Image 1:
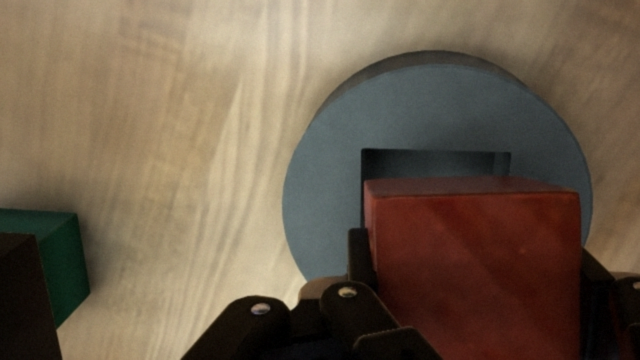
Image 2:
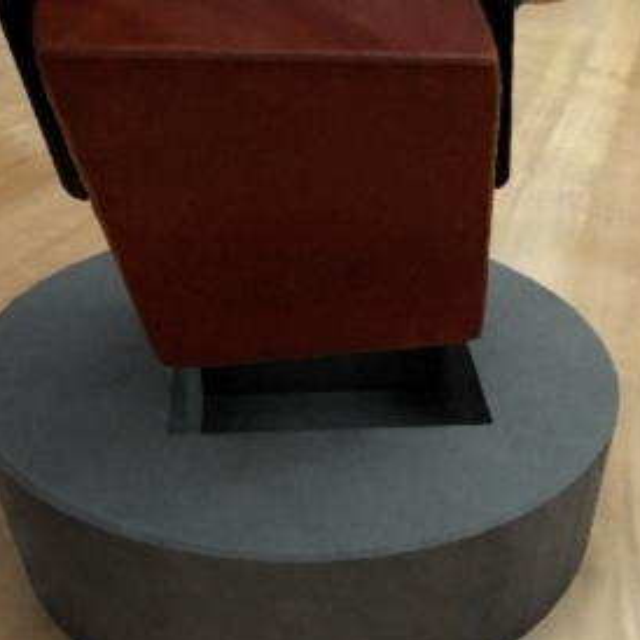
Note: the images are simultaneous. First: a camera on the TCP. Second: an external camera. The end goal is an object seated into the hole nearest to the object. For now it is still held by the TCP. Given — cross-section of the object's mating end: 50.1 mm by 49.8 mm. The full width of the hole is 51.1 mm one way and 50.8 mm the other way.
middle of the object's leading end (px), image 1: [439, 250]
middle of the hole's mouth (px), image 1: [431, 217]
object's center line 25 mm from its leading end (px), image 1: [454, 270]
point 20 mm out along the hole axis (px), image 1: [435, 243]
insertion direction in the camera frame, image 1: [0.13, -0.35, 0.93]
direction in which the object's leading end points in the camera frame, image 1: [0.05, -0.09, 0.99]
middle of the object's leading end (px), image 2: [314, 252]
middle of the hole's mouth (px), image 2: [331, 346]
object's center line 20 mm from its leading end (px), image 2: [300, 154]
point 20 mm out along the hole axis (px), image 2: [327, 245]
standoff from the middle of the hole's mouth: 16.4 mm
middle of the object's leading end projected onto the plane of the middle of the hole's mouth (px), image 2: [318, 333]
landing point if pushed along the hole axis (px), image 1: [436, 229]
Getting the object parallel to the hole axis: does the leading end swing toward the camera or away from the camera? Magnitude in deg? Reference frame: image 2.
16° toward
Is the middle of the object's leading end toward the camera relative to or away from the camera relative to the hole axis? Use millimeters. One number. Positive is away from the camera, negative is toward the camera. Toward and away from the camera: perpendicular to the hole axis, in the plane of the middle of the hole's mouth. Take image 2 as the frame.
+4.4
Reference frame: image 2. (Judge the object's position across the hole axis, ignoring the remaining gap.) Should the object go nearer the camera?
Yes
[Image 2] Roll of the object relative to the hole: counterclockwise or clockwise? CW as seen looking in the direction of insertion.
counterclockwise
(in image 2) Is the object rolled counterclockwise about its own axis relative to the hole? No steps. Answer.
yes
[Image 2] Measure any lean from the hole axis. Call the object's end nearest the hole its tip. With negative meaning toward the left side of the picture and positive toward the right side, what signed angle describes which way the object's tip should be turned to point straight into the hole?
-4°
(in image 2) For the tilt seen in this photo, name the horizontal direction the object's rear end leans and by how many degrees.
Left, 4°
